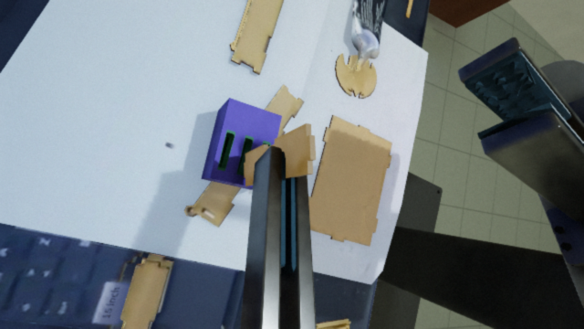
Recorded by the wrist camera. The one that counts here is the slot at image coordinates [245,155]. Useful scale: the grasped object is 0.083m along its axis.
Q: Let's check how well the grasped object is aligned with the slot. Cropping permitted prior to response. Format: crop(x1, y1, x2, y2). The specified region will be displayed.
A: crop(210, 130, 330, 250)
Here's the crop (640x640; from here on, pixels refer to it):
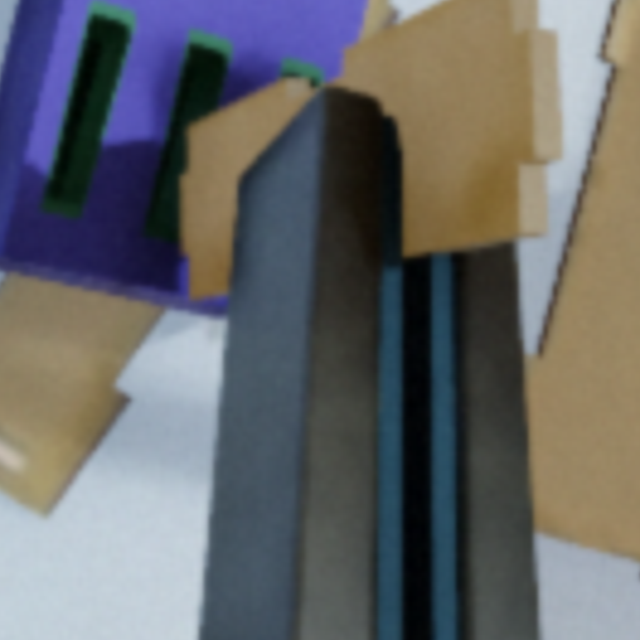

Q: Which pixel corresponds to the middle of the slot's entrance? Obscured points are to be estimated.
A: (189, 136)

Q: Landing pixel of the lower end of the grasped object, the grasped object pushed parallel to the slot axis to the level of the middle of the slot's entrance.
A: (185, 215)

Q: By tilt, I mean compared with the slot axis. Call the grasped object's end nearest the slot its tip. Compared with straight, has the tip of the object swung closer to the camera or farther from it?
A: closer

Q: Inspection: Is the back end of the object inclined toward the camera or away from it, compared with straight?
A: The back end is inclined 3° away from the camera.

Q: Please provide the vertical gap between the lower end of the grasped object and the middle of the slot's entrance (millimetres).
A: 2.7

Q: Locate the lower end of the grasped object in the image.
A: (191, 214)

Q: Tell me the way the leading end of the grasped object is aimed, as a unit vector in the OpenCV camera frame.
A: [-0.46, 0.13, 0.88]

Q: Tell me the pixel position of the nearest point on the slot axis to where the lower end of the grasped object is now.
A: (195, 134)

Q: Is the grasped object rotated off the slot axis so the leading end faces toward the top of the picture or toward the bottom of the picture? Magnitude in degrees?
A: 3° down

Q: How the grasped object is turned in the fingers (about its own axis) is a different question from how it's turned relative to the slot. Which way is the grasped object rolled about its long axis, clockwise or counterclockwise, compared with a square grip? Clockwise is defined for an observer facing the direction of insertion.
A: Counterclockwise

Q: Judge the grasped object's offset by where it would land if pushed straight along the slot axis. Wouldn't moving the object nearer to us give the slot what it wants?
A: No

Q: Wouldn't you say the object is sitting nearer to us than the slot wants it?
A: Yes
